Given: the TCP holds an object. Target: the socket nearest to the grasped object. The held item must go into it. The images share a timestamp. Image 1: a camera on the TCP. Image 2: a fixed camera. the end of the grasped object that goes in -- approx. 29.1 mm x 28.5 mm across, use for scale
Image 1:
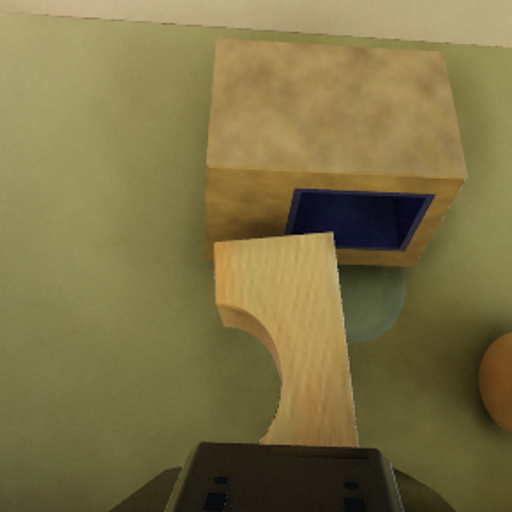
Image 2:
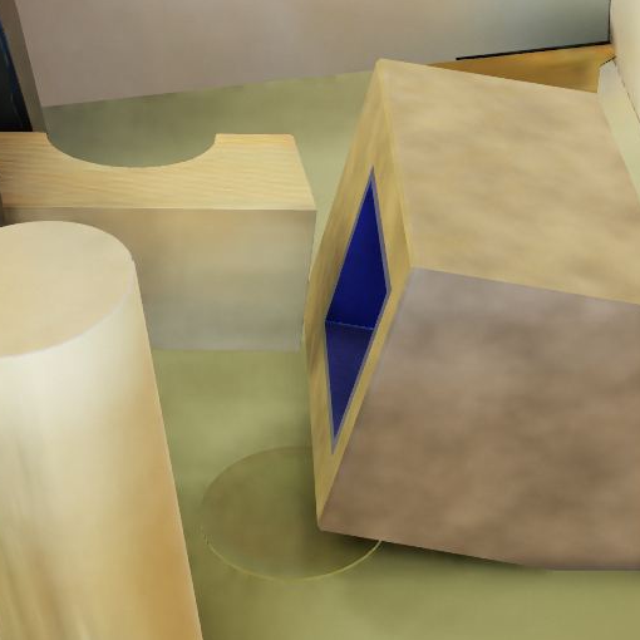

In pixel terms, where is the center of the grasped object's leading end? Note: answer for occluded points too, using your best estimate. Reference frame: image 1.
(274, 252)
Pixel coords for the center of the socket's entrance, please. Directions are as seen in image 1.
(353, 222)
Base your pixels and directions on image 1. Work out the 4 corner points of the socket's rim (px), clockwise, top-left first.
(301, 192), (426, 197), (399, 248), (289, 244)
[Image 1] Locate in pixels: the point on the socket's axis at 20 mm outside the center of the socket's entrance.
(359, 298)
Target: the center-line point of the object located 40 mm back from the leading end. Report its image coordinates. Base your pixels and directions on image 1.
(288, 432)
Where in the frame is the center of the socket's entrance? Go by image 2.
(352, 308)
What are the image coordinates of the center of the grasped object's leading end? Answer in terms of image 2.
(296, 241)
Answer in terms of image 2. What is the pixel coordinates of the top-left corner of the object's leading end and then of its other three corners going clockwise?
(293, 133), (317, 209), (300, 352), (278, 268)
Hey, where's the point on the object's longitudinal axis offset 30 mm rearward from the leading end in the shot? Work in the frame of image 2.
(129, 239)
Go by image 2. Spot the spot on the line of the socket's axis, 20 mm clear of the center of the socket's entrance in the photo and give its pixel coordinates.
(233, 288)
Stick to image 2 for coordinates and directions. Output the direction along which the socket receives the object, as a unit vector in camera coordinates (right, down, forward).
[0.99, 0.17, -0.03]
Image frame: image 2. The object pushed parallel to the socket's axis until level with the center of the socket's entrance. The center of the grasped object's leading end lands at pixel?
(341, 248)
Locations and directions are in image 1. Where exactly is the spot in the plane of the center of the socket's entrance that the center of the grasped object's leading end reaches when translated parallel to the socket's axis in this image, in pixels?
(274, 223)
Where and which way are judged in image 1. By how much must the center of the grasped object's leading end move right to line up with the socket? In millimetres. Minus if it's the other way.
21.2
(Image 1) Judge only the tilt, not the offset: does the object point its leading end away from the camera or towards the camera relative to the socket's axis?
towards
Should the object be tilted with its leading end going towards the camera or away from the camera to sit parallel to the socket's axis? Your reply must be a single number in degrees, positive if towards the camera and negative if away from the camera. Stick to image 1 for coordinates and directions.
-8
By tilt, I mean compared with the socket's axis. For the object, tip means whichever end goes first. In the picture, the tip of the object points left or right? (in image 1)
left
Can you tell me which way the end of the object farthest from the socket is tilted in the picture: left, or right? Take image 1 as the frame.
Right
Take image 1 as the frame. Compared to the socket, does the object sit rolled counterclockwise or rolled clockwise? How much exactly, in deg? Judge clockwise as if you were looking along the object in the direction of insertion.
counterclockwise, 6°
